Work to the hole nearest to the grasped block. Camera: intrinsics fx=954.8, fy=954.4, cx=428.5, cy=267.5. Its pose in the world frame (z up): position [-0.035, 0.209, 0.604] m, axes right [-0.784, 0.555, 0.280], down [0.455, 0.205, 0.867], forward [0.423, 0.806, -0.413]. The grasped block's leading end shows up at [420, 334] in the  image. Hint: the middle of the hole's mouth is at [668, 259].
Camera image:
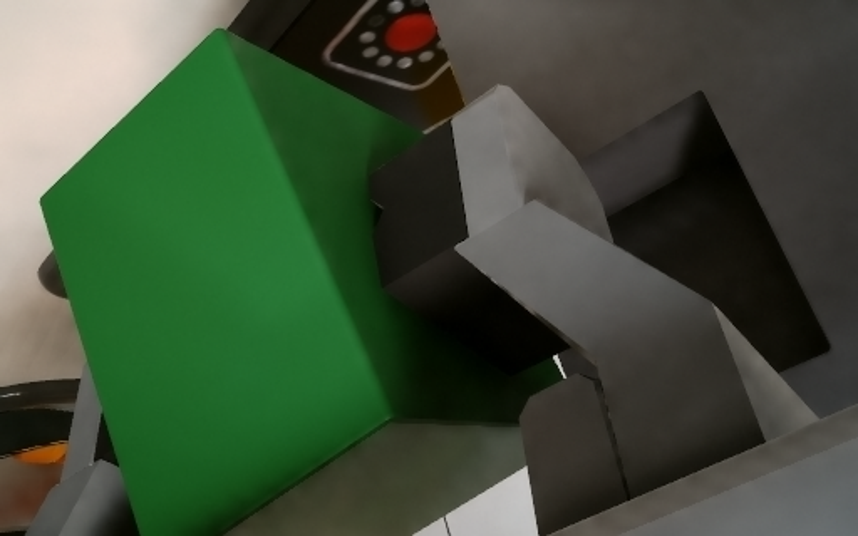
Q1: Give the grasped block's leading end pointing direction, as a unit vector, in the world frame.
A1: [0.02, 1.00, -0.06]
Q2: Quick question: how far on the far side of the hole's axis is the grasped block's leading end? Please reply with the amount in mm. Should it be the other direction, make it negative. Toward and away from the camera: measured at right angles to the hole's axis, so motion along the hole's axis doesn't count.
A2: 11.3
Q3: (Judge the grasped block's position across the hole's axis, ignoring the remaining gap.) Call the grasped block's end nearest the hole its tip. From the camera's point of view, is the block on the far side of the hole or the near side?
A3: The far side
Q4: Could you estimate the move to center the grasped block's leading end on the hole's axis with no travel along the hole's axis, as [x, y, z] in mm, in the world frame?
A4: [-22.4, 0.0, -5.7]
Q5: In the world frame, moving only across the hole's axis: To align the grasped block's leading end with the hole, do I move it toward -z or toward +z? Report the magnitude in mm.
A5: -z, 5.7 mm
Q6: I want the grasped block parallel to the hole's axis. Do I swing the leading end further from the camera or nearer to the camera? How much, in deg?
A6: nearer, 3°
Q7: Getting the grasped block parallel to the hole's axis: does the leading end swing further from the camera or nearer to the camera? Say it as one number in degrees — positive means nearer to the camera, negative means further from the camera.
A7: 3
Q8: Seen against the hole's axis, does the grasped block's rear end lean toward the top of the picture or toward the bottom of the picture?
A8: down
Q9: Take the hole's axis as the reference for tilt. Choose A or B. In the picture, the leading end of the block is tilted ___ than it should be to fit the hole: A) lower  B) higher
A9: B
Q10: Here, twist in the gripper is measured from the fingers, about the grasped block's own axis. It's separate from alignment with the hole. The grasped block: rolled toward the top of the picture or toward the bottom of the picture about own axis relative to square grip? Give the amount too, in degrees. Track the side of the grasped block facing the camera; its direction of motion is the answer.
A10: up, 6°
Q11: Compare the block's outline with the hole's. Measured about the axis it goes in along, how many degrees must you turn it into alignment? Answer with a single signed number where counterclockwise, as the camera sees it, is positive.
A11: -7 degrees
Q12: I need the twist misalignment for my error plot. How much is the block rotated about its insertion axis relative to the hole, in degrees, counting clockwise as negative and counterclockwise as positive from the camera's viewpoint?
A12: 7°
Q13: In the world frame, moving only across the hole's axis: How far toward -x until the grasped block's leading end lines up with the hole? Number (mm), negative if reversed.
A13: 22.4
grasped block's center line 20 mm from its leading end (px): [311, 314]
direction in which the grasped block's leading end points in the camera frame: [0.52, 0.16, 0.84]
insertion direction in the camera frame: [0.55, 0.20, 0.81]
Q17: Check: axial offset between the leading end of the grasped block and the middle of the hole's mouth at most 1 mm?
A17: no
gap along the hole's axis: 30.4 mm
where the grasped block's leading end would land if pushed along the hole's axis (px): [542, 366]
